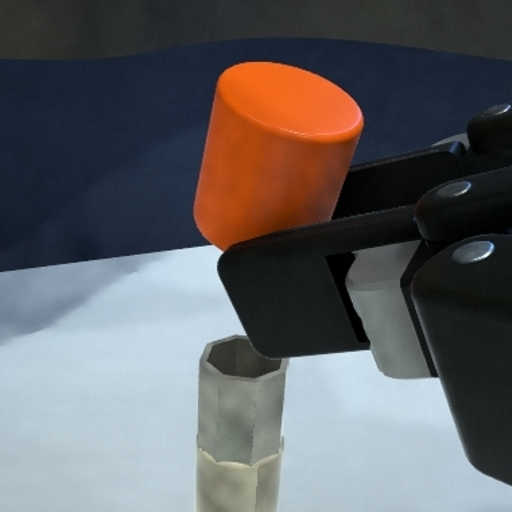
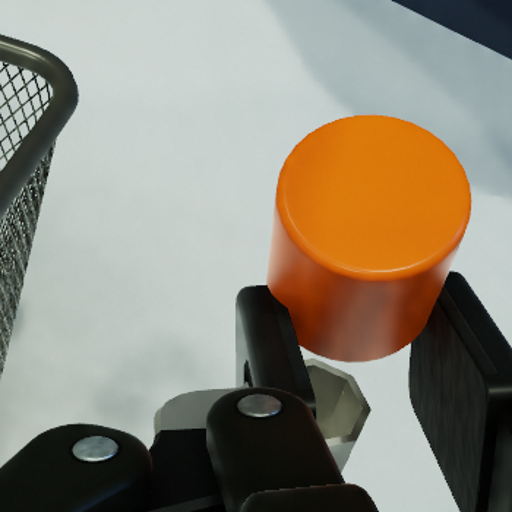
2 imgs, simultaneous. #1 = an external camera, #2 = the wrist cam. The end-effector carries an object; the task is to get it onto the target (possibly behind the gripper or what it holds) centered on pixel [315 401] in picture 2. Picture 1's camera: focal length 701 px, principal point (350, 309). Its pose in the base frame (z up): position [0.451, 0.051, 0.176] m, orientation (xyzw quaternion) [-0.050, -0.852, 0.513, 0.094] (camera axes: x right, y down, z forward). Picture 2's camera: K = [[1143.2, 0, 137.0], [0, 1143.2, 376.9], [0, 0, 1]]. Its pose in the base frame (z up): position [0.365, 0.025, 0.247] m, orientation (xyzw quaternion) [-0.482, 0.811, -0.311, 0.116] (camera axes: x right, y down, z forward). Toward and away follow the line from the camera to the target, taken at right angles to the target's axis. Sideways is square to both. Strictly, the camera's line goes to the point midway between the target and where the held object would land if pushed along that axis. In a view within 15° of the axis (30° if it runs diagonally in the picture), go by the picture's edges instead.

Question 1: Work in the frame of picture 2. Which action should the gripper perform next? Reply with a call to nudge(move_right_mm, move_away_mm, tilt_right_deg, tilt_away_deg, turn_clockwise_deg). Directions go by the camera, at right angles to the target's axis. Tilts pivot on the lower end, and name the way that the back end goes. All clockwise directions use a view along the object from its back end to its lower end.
nudge(1.4, 3.4, 3, 18, 0)
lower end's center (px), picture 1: (259, 225)
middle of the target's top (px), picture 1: (245, 356)
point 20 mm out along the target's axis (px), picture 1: (250, 270)
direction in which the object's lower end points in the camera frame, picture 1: [-0.29, 0.71, 0.64]
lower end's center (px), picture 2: (349, 289)
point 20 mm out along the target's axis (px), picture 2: (345, 324)
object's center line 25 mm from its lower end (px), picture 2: (372, 197)
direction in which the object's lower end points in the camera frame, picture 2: [0.05, 0.39, 0.92]
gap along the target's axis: 31 mm
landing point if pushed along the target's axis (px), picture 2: (302, 413)
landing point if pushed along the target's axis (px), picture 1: (251, 365)
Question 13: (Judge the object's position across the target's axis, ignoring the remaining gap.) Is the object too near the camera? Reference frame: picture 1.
Yes
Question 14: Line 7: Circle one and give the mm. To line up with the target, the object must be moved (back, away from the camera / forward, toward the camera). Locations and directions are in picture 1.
Back, away from the camera, 3 mm
